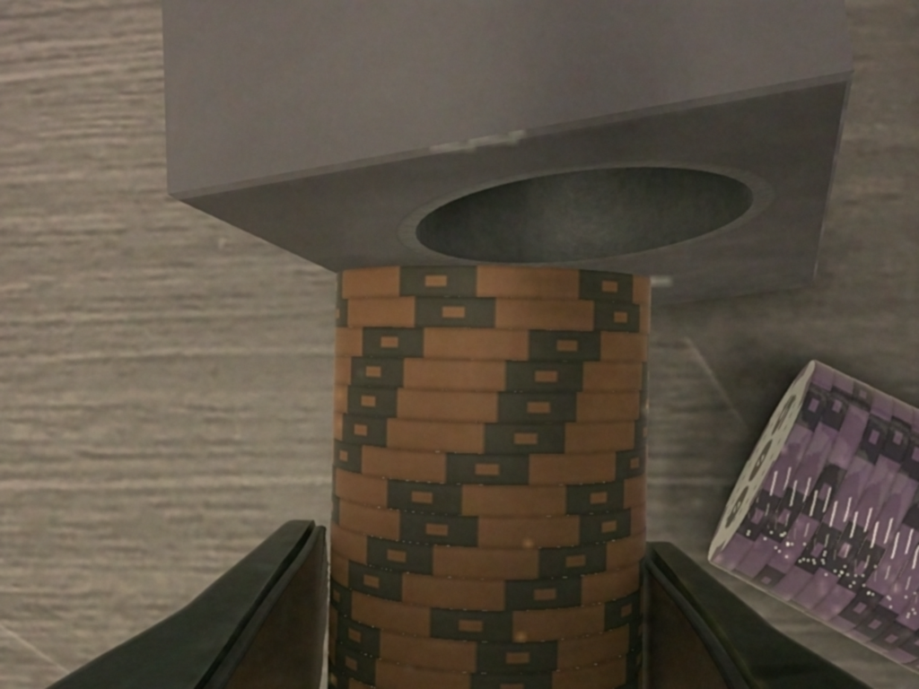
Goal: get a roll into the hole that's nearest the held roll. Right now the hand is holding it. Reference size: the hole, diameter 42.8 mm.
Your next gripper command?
Swing the roll's rear end 6° right and 8° closer to the camera, pivoting on its leading end. Shift the roll 1.18 cm right and 0.32 cm farther from the camera. Then guide it straight in.
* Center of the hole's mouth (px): (581, 222)
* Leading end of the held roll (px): (492, 277)
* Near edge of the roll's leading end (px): (480, 264)
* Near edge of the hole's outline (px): (585, 170)
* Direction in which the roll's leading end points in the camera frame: [0.02, -1.00, 0.00]
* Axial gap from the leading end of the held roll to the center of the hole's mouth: 0.69 cm
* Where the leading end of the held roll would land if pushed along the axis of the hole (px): (488, 225)
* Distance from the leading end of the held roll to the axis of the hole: 1.22 cm
